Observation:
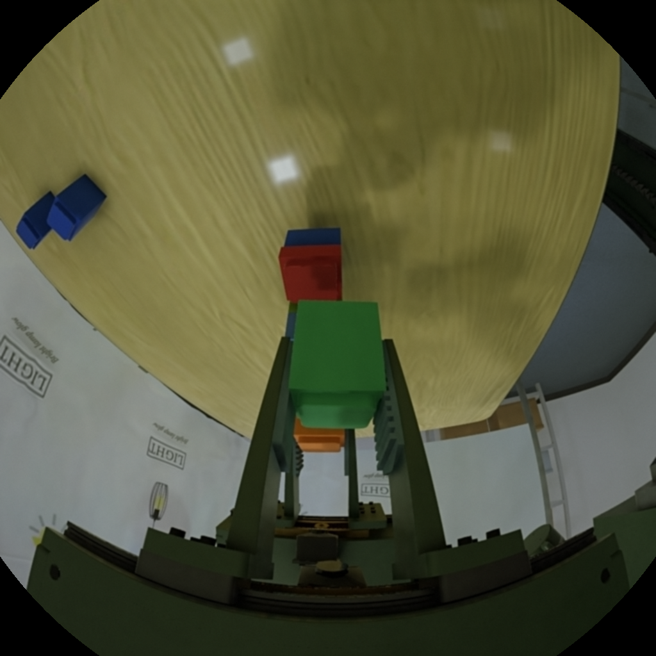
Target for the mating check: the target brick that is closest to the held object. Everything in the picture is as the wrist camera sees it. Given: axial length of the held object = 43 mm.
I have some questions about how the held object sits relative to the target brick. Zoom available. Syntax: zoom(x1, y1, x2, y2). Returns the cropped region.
zoom(170, 200, 400, 430)
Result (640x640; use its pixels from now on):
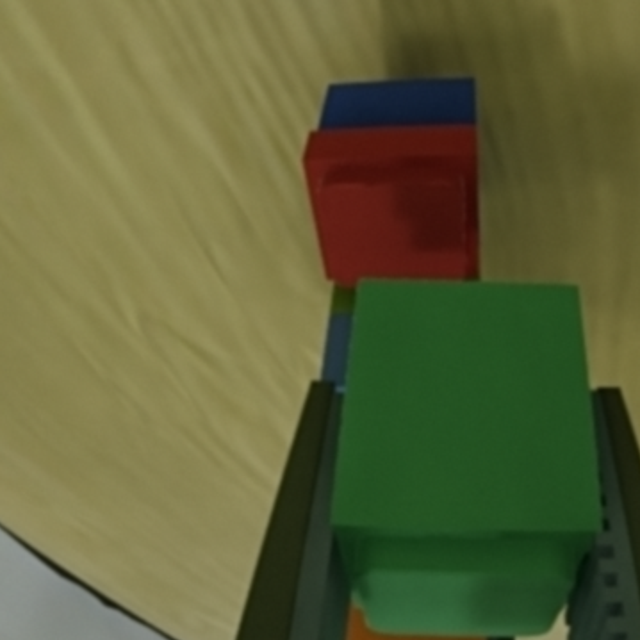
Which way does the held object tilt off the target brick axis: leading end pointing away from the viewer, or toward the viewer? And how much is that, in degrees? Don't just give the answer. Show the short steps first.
If it were straight, the held object would be seen about 51° from end-on
It's seen about 53° from end-on
Its back end leans 53 - 51 = 2° away from the viewer, so its leading end points toward the viewer
Final answer: toward, 2°
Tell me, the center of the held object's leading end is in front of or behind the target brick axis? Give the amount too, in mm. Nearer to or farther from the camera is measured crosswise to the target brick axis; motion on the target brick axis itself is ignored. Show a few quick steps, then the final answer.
Leading end at (465, 347), target brick at (394, 239)
Gap along the axis ≈ 28.9 mm
Pushed straight on, it lands at (465, 225)
Its miss has a component of 16.1 px toward the viewer
Scale that way ≈ 3.92 px/mm
Offset = 16.1 / 3.92 = 4.1 mm
Final answer: in front, 4.1 mm
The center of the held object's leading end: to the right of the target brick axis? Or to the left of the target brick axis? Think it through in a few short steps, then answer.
Leading end at (465, 347), target brick at (394, 239)
Gap along the axis ≈ 28.9 mm
Pushed straight on, it lands at (465, 225)
Its miss has a component of 70.5 px to the right
Scale that way ≈ 5.34 px/mm
Offset = 70.5 / 5.34 = 13.2 mm
Final answer: right
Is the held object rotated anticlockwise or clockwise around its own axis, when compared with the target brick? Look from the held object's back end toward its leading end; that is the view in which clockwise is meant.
clockwise
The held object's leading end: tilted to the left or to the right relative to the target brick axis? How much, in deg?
0°
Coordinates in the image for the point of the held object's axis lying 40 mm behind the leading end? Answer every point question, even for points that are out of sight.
(462, 586)
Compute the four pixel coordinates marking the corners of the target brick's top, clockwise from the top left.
(312, 186), (464, 181), (466, 287), (333, 289)
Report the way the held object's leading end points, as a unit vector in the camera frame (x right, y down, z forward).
[0.03, -0.80, 0.59]
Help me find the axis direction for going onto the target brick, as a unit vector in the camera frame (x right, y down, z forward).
[0.02, -0.78, 0.62]
